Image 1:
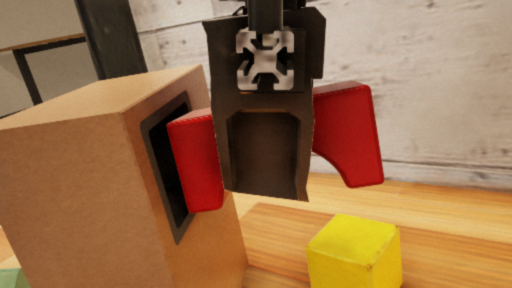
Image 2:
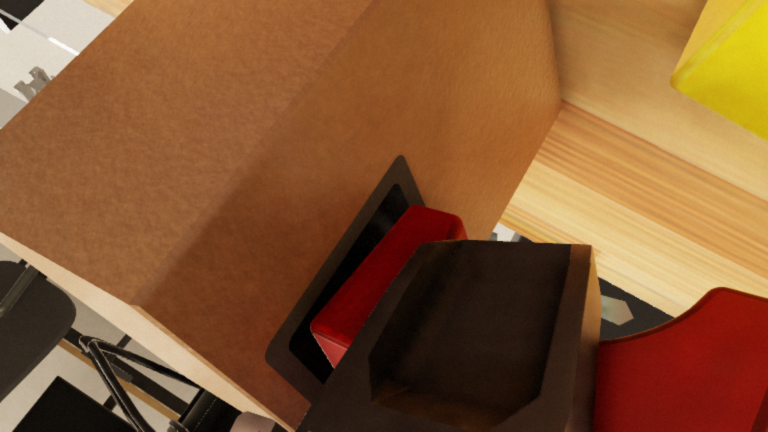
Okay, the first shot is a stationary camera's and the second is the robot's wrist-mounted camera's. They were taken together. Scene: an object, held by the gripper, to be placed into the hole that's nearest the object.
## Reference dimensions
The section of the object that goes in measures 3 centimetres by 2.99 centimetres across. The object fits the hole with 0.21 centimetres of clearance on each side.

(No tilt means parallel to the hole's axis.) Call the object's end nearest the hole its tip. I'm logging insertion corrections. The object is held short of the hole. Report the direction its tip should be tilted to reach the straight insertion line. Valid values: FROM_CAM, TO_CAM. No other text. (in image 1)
FROM_CAM
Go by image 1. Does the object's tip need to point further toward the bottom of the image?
No
